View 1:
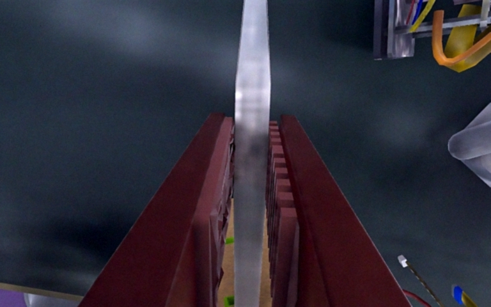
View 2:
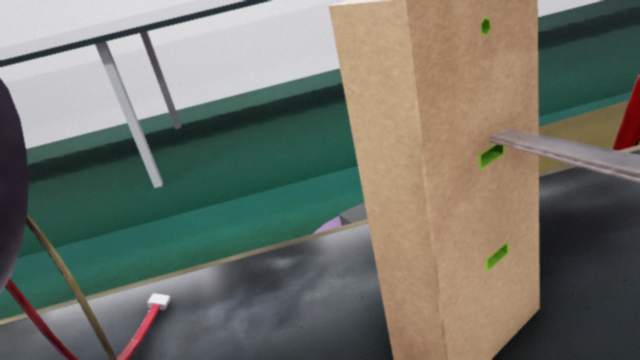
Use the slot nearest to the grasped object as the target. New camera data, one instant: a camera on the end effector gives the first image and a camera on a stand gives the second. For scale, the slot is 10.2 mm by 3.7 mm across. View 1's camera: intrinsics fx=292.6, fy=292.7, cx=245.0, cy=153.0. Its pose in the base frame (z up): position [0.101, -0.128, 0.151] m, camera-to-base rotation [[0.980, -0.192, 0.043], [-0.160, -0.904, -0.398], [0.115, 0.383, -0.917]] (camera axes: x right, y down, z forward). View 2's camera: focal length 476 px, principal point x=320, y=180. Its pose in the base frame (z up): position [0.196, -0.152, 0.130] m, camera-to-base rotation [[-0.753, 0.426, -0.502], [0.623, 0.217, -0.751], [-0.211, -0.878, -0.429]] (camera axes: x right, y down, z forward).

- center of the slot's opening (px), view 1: x=240, y=298
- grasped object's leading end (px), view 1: x=246, y=305
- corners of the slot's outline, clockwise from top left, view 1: x=227, y=297, x=253, y=292, x=254, y=300, x=227, y=305
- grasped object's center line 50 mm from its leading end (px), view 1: x=251, y=178
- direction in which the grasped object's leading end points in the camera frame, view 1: [-0.03, 0.91, 0.41]
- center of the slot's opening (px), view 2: x=492, y=154
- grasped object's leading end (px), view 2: x=501, y=135
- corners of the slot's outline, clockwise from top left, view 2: x=480, y=155, x=502, y=140, x=503, y=153, x=481, y=167
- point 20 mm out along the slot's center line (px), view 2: x=567, y=169
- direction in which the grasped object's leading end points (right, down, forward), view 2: [-0.47, -0.27, 0.84]
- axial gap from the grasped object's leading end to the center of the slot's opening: 4.3 mm
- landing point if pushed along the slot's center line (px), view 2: x=486, y=133
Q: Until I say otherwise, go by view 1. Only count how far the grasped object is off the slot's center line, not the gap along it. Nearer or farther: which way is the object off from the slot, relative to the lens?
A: Nearer
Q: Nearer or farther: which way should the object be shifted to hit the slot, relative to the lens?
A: Farther
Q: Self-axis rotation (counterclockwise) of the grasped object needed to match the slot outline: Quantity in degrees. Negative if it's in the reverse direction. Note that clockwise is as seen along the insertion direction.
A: 8.7
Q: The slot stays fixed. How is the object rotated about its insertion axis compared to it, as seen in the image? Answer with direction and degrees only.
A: clockwise 8.7 degrees
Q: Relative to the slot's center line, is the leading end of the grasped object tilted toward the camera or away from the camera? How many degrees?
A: away, 2.4 degrees
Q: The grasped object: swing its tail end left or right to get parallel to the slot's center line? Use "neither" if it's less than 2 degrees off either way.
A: left
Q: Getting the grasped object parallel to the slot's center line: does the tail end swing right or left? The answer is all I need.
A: left
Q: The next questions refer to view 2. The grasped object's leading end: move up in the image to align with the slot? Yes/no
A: no
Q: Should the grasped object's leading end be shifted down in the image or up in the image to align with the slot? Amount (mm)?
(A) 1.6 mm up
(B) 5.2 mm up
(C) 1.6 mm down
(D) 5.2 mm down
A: D
